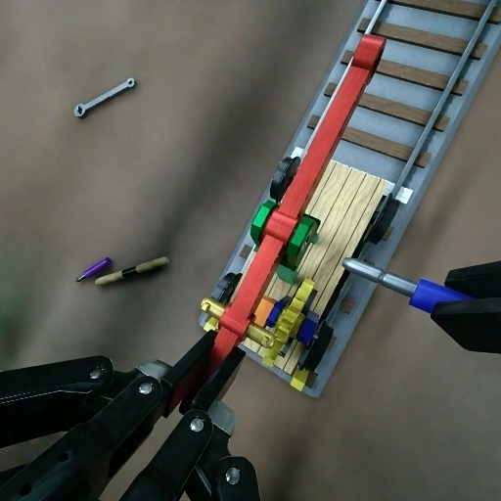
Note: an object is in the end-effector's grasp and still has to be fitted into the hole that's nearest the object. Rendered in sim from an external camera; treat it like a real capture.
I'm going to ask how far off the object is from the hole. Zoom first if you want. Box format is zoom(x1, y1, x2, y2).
zoom(280, 200, 440, 360)
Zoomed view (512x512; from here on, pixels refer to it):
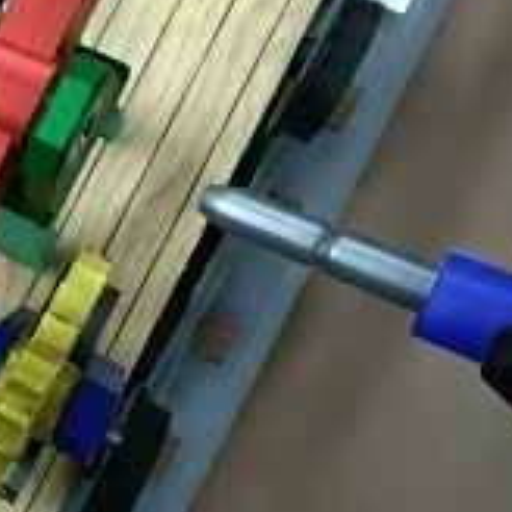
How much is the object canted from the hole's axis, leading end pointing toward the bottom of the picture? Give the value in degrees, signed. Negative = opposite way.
3
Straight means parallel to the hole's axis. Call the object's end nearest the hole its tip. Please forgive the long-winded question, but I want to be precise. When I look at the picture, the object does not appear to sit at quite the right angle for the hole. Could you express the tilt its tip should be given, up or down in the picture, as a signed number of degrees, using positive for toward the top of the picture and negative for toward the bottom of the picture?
+3°
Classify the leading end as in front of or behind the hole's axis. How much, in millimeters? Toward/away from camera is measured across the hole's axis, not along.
Unclear from this view: probably between 5.0 mm in front and 15.0 mm behind. A closer look or another angle would help.
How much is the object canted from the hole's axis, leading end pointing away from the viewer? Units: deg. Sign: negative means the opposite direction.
14
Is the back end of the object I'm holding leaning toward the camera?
Yes.
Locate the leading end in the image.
(204, 197)
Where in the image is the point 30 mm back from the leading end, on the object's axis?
(419, 285)
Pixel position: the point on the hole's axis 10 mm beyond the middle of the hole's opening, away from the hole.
(144, 160)
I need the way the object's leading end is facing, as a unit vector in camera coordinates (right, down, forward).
[-0.79, -0.37, 0.49]
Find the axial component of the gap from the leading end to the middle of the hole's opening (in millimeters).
20.2 mm
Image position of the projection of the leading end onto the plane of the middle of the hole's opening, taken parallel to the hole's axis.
(81, 139)
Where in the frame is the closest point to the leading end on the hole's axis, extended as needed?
(208, 190)
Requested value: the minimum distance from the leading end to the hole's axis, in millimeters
1.9 mm
